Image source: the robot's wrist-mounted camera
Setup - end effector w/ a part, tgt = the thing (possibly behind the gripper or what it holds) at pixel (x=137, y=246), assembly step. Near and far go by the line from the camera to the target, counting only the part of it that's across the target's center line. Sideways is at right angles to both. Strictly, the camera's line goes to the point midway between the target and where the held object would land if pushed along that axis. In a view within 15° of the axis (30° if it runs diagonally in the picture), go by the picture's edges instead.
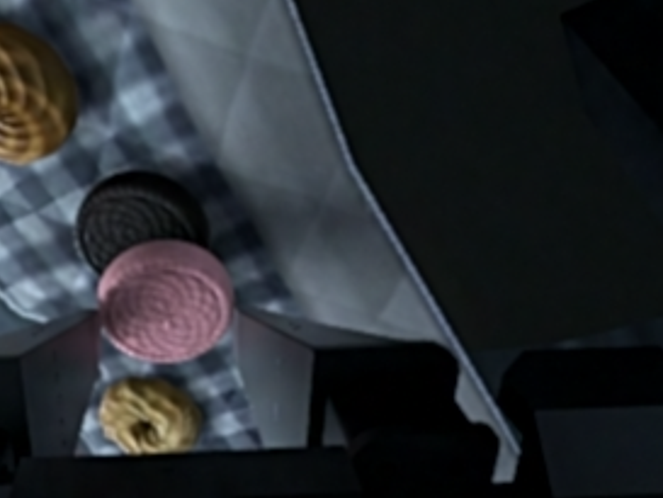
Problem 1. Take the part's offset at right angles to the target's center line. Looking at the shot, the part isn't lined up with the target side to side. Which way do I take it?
Left
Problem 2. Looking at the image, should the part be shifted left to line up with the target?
Yes
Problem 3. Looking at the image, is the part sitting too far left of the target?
No
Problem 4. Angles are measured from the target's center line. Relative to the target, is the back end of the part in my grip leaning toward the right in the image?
Yes
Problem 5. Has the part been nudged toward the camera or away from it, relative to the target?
Away from it
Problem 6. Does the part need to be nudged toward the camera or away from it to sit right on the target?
Toward it
